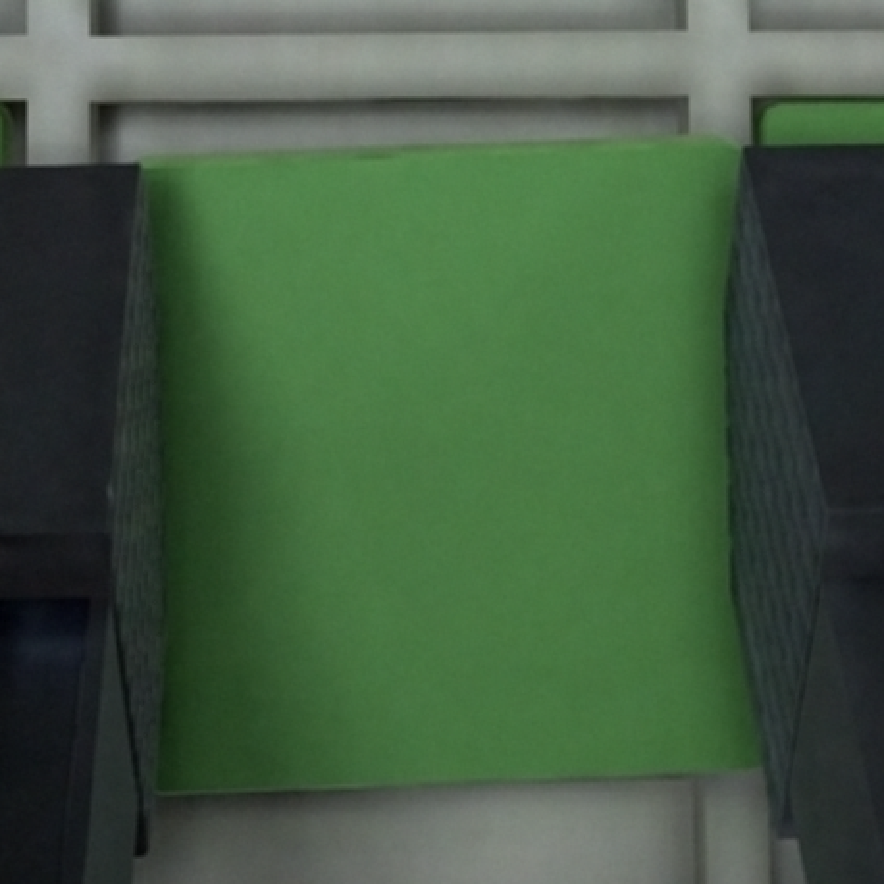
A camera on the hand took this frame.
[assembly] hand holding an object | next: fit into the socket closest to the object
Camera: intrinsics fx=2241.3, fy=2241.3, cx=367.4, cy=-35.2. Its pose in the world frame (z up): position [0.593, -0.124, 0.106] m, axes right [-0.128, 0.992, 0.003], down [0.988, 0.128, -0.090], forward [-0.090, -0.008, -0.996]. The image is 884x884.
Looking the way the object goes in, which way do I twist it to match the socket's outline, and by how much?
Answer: Clockwise, 2°

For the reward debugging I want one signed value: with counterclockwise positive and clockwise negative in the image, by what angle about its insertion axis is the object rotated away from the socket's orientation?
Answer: 2°

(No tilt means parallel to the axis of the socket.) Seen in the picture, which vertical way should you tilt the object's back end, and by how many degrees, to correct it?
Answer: Up, 6°

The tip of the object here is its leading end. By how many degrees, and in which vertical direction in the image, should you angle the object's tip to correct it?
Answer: 6° down

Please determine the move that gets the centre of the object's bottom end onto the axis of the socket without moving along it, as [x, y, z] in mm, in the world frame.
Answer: [-1.3, -2.2, 0.0]

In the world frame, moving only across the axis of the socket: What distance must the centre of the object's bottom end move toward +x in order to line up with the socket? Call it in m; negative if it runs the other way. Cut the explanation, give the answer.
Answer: -0.0013

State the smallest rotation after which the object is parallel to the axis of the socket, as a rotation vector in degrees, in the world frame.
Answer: [1, -6, 0]

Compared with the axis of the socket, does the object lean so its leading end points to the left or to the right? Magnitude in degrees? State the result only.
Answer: 0 deg

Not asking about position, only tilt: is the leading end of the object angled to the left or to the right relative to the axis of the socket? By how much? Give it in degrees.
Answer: 0 deg

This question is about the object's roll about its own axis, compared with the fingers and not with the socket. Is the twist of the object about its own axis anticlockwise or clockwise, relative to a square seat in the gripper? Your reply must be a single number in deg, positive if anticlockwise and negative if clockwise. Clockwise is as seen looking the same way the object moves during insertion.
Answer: 1

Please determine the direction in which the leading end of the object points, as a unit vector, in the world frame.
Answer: [-0.10, -0.01, -0.99]

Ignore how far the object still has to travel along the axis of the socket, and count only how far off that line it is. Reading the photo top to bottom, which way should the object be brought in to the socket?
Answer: Toward the top

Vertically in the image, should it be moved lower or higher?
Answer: Higher

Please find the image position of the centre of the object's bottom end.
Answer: (440, 448)

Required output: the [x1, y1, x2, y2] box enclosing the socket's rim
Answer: [84, 93, 705, 720]

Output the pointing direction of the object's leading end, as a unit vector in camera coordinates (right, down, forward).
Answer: [-0.01, -0.01, 1.00]

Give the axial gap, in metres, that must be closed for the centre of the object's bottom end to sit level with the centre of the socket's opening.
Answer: Can't tell exactly when looking along the axis: probably 0.0000 to 0.0050 m. A look from the side would help.

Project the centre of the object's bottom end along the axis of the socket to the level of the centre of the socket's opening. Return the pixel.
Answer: (438, 439)
